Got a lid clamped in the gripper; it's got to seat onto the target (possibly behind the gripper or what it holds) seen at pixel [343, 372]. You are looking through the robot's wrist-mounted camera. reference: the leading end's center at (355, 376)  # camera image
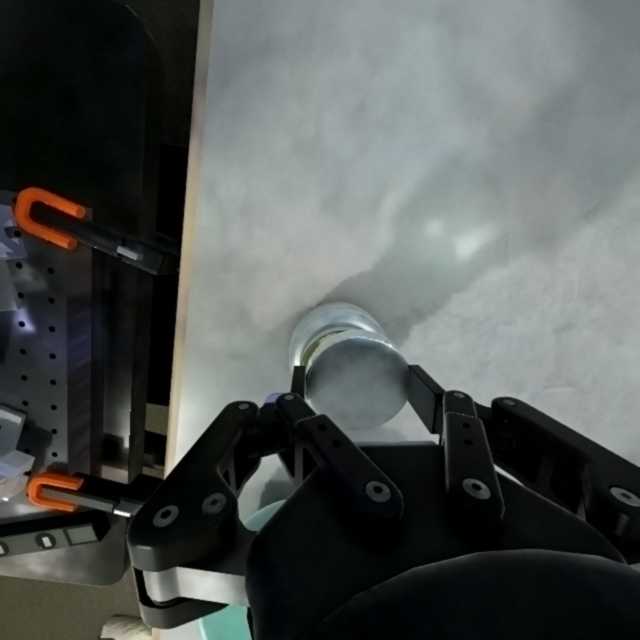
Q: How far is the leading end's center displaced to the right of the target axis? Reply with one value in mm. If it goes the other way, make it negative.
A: +7
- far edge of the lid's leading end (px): (368, 416)
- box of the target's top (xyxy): [299, 330, 386, 412]
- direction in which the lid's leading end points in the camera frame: [-0.02, -0.30, 0.95]
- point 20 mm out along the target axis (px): (347, 386)
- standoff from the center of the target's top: 10 mm
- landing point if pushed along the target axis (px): (353, 370)
